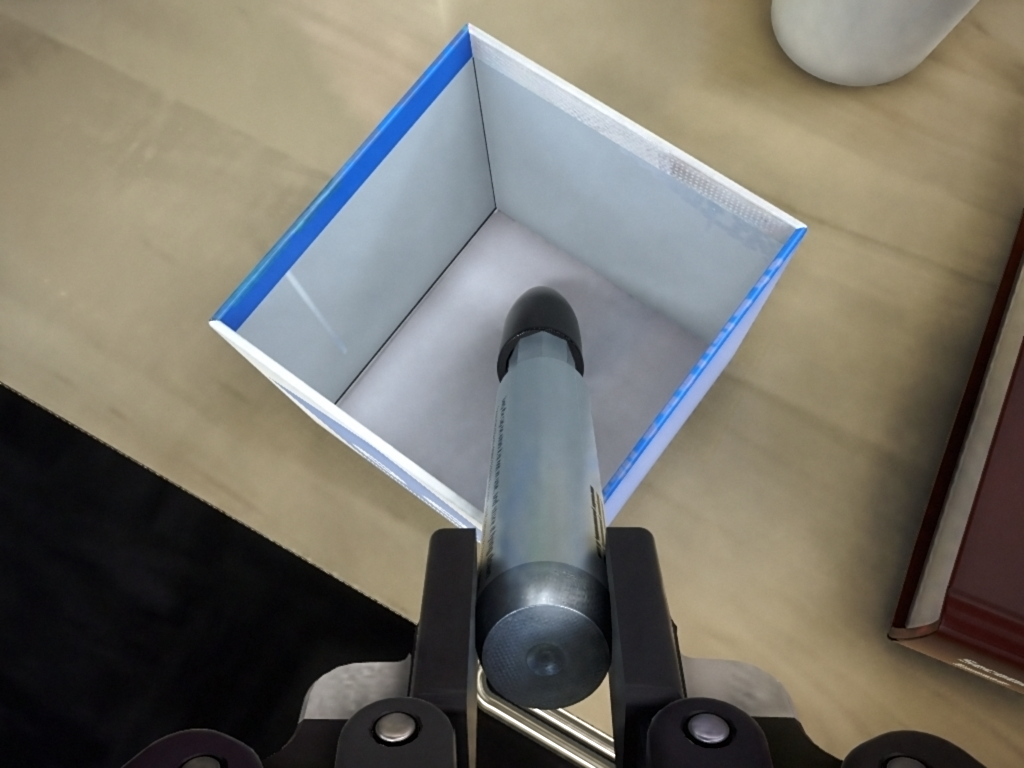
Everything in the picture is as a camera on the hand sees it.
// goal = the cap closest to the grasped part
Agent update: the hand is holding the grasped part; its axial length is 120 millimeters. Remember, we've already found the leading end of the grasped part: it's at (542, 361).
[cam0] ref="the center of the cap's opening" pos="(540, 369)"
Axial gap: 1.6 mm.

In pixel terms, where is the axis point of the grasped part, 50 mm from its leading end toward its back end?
(541, 447)

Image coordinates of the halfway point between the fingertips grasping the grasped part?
(543, 587)

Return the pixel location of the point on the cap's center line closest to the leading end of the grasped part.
(540, 372)

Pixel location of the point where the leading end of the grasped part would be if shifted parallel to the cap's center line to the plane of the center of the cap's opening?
(542, 359)

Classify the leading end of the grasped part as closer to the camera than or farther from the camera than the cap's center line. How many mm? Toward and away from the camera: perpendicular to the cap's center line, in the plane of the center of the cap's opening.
closer, 3 mm

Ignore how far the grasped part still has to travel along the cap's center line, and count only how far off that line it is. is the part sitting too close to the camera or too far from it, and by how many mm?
too close to the camera, 3 mm

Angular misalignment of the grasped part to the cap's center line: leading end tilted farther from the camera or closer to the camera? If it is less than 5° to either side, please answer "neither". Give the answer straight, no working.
neither

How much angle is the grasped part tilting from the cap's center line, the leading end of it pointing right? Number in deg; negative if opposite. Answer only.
0
